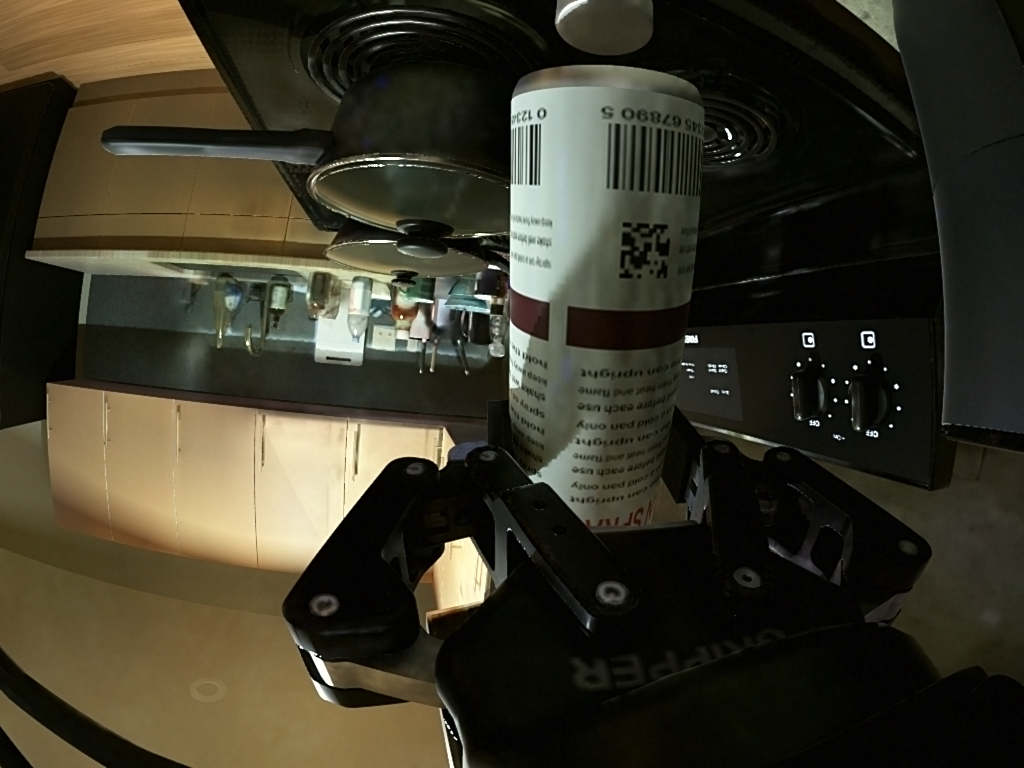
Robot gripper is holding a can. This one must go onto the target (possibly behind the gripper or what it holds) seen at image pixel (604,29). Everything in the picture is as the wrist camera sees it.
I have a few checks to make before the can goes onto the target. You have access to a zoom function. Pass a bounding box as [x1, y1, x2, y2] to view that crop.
[330, 0, 900, 570]
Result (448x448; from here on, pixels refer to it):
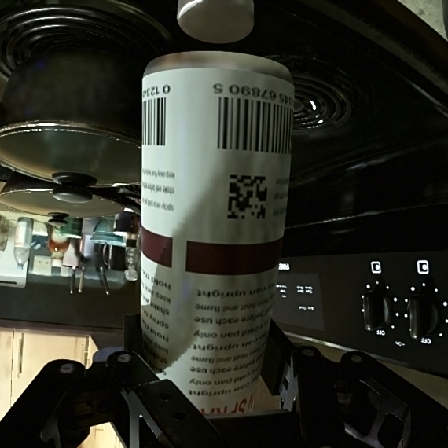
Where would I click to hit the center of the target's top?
(215, 22)
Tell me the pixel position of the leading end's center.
(218, 66)
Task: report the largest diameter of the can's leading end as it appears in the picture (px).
144 px
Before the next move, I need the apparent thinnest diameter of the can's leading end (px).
28 px
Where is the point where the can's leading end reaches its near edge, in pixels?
(221, 50)
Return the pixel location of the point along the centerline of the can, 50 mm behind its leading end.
(214, 201)
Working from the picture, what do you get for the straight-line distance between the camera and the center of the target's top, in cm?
13.7 cm
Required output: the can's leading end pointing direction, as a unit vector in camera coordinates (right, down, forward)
[0.01, -0.91, -0.42]
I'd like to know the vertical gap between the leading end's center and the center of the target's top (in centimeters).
1.16 cm
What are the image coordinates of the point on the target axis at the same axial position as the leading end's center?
(214, 47)
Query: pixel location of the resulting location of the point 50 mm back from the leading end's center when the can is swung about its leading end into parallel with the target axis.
(210, 198)
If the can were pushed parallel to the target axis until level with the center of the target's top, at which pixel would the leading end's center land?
(219, 42)
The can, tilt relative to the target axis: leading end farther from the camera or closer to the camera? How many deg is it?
closer, 22.8°
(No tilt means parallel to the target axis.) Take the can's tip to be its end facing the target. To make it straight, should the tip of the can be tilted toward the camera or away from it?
The tip should be tilted 22.8° away from the camera.
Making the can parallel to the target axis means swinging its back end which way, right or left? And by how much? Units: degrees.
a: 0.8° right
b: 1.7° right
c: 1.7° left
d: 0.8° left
c
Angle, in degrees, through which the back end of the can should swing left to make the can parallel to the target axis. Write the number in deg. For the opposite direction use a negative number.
1.7
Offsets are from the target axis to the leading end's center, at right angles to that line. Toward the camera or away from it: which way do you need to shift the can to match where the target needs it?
Toward
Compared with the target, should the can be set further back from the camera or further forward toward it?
Further forward
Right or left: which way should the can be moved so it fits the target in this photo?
left
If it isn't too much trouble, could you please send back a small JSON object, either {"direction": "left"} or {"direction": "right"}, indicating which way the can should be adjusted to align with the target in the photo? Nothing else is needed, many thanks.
{"direction": "left"}
